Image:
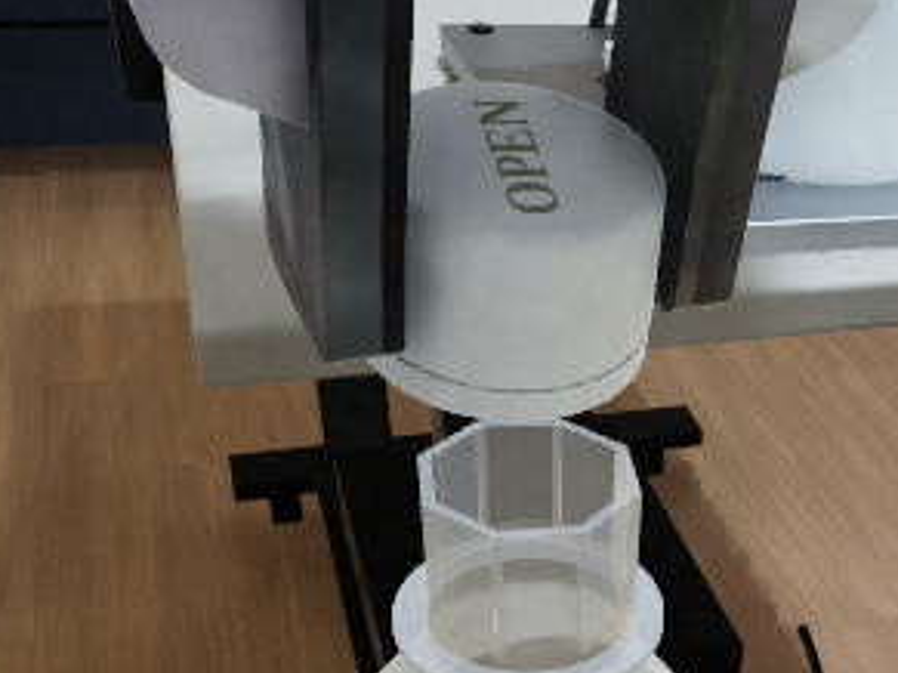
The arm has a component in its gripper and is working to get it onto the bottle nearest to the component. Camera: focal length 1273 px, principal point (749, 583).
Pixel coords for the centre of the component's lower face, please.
(503, 327)
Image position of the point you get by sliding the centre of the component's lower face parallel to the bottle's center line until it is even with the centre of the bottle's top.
(506, 449)
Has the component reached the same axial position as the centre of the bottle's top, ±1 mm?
No
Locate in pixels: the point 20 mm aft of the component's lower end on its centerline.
(515, 162)
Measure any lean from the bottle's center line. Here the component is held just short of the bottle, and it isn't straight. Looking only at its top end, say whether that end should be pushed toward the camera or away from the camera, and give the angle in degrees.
Away from the camera, 11°
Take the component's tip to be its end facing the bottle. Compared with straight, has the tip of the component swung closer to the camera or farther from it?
farther
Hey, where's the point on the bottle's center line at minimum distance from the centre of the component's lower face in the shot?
(528, 350)
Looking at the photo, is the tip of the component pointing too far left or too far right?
It's pointing too far left.
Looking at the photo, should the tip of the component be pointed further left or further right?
It should be pointed further right.
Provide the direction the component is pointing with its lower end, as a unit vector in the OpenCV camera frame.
[-0.20, 0.65, 0.73]
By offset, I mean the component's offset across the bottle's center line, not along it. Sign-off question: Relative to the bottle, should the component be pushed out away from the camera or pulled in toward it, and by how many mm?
In toward the camera, 5.1 mm
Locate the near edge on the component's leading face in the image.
(501, 425)
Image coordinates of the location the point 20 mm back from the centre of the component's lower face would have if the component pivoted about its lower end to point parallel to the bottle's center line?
(499, 143)
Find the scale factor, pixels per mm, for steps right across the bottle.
9.0
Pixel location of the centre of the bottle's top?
(529, 473)
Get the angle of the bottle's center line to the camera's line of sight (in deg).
57°
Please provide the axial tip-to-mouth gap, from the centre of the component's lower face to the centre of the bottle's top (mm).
15.5 mm
